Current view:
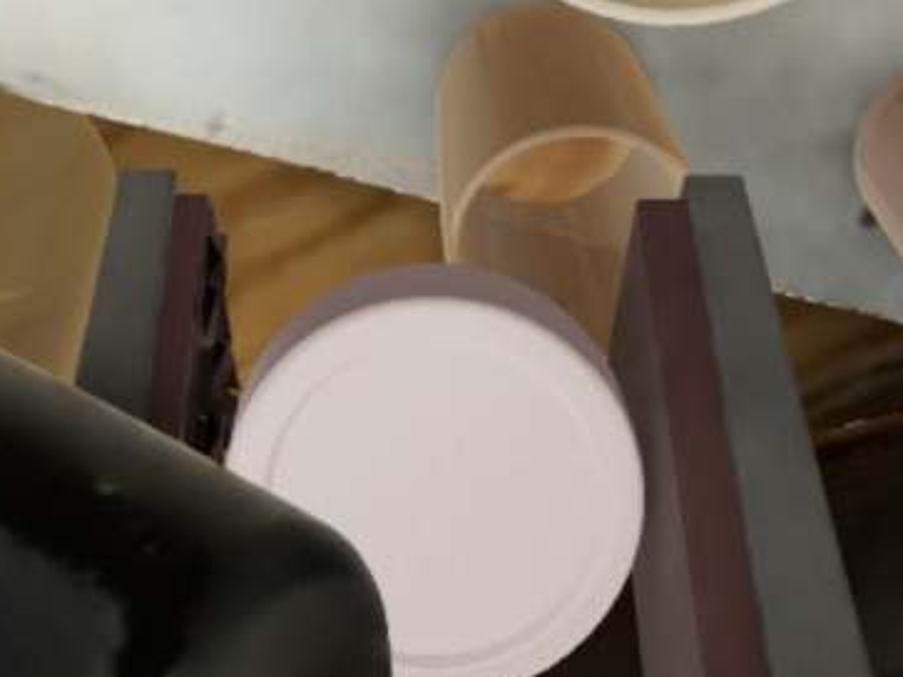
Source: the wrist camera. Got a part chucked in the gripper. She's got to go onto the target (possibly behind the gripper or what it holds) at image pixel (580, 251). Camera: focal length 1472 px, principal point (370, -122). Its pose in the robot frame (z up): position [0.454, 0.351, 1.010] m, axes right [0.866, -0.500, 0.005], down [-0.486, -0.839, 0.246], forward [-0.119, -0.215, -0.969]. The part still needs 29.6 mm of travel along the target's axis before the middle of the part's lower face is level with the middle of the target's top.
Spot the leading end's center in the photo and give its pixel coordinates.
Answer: (430, 456)
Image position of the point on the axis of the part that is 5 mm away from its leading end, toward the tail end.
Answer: (432, 498)
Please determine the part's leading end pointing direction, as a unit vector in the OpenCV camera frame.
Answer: [0.02, -0.08, 1.00]
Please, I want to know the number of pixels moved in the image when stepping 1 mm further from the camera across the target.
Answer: 11.5
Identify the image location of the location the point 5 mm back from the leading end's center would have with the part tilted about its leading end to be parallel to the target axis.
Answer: (434, 512)
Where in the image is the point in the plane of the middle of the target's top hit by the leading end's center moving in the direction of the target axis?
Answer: (414, 219)
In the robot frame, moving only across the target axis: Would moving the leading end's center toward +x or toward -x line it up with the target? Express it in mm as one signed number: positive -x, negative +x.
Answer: -10.0
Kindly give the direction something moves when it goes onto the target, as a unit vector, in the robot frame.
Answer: [0.00, 0.00, -1.00]
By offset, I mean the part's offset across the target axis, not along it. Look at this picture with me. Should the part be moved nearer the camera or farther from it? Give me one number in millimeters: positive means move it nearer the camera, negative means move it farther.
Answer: -5.2 mm
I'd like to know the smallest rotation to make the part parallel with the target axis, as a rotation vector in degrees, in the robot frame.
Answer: [9, -3, 0]
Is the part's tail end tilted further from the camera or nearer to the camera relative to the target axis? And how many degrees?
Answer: nearer, 10°
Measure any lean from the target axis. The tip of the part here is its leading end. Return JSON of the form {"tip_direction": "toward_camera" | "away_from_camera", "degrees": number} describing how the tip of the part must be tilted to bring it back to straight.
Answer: {"tip_direction": "toward_camera", "degrees": 10}
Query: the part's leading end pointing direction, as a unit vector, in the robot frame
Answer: [-0.06, -0.16, -0.98]
